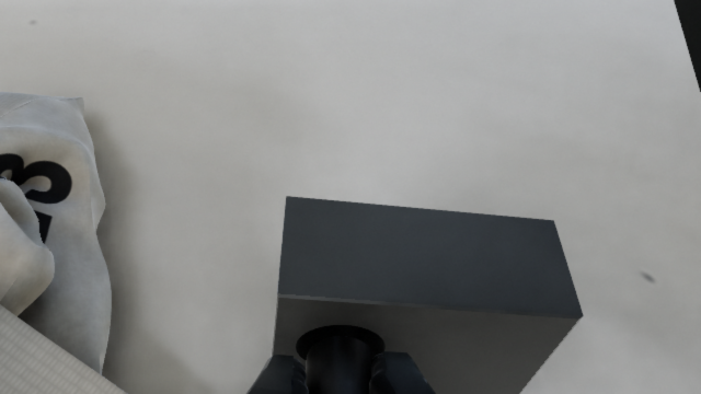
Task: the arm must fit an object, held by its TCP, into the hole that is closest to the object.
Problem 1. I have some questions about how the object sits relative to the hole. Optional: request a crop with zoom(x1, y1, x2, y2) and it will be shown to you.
zoom(270, 214, 450, 394)
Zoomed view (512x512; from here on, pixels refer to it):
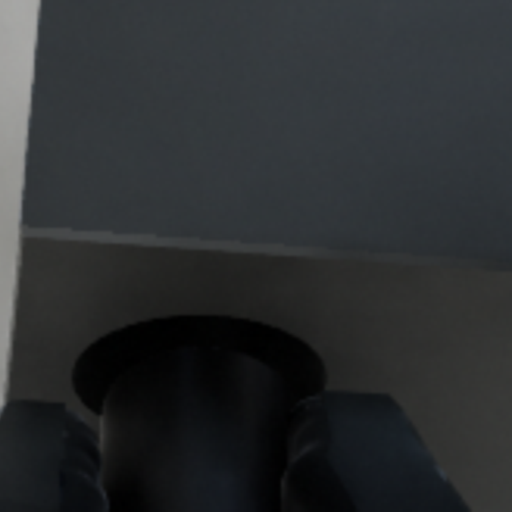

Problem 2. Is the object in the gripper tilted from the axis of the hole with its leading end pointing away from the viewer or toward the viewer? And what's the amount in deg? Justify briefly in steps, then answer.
If it were straight, the object would be seen about 63° from end-on
It's seen about 47° from end-on
Its tail end leans 63 - 47 = 16° toward the viewer, so its leading end points away from the viewer
So: away, 16 deg

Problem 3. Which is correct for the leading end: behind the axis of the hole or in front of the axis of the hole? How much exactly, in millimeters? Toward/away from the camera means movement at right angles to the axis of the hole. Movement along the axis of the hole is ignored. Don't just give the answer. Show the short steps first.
Leading end at x=200, y=415, hole at x=199, y=380
Gap along the axis ≈ 3.9 mm
Pushed straight in, it lands at x=201, y=367
Its miss has a component of 13.2 px toward the viewer
Scale that way ≈ 6.56 px/mm
Offset = 13.2 / 6.56 = 2.0 mm
So: in front, 2.0 mm

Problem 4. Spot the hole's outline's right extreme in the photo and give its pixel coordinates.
x=327, y=381

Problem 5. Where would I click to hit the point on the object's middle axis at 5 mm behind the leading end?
x=200, y=469

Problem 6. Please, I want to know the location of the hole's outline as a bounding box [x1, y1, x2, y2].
[71, 314, 326, 440]

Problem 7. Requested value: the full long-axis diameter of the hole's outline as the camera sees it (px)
255 px

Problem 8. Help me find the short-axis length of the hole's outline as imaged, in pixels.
125 px

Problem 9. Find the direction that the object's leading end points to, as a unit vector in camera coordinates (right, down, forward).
[0.00, -0.53, 0.85]

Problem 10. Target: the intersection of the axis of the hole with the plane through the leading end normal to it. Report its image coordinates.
x=199, y=428
